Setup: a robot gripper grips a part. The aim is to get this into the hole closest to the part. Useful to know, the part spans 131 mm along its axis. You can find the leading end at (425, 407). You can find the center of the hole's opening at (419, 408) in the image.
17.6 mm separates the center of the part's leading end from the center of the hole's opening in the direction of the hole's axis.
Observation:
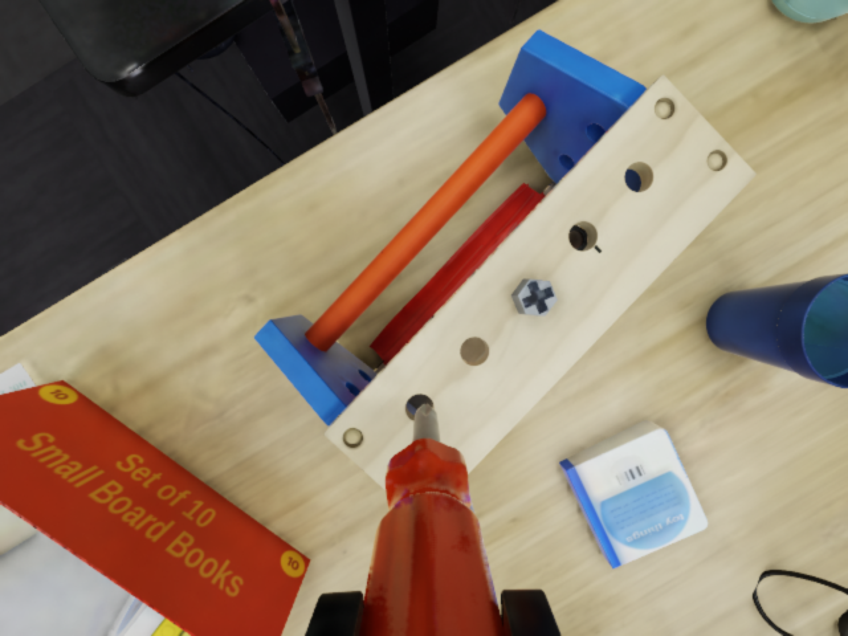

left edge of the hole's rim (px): (405, 409)
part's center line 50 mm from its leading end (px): (427, 470)
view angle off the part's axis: 22 deg
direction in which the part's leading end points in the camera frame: [-0.01, -0.13, 0.99]
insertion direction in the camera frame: [-0.03, -0.06, 1.00]
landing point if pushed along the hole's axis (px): (424, 396)
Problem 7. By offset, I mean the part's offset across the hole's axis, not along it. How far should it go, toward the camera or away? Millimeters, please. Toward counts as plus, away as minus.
-5.9 mm
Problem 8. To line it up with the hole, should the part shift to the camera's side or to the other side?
the other side
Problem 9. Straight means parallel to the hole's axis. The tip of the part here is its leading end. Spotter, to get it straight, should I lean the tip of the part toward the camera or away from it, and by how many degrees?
Away from the camera, 4°
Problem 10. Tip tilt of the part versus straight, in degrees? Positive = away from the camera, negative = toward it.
-4°
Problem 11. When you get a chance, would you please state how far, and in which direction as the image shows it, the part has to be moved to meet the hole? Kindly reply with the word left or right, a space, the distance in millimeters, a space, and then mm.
left 2.8 mm
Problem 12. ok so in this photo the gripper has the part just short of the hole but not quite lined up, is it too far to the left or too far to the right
too far to the right
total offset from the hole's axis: 6.5 mm
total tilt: 4 deg
